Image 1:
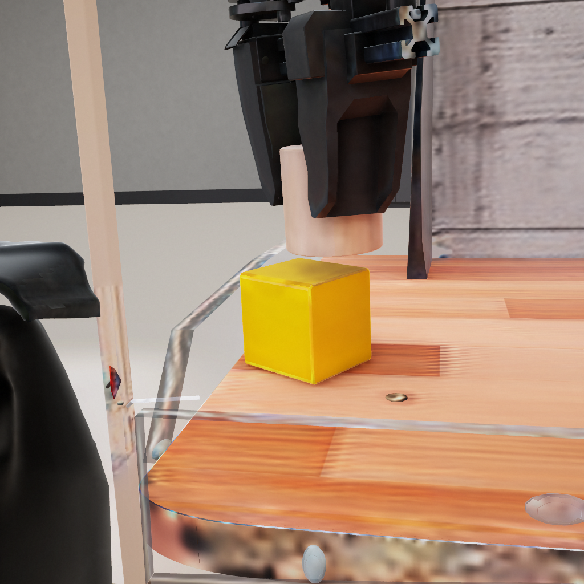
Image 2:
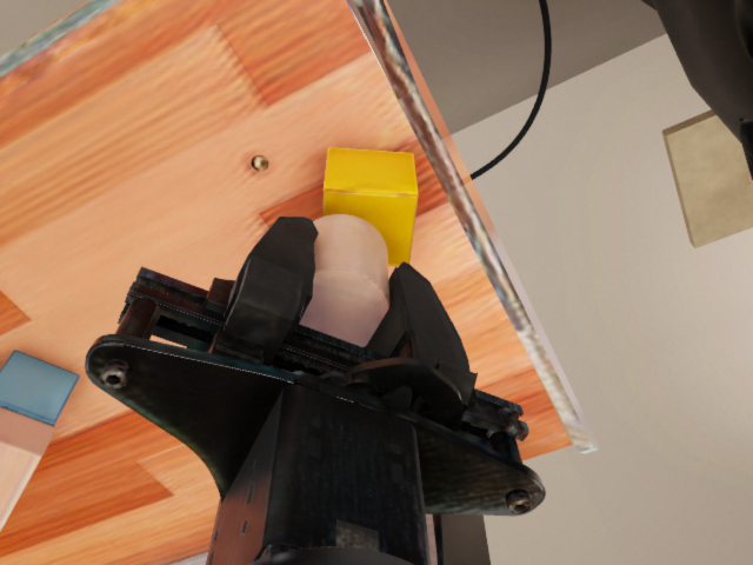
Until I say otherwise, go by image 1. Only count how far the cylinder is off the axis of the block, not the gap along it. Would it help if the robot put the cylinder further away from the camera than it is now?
Yes
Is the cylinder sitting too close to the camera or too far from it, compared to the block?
Too close
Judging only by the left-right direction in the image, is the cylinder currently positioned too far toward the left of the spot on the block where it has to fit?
No
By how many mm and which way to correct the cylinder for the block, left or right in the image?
9.4 mm left
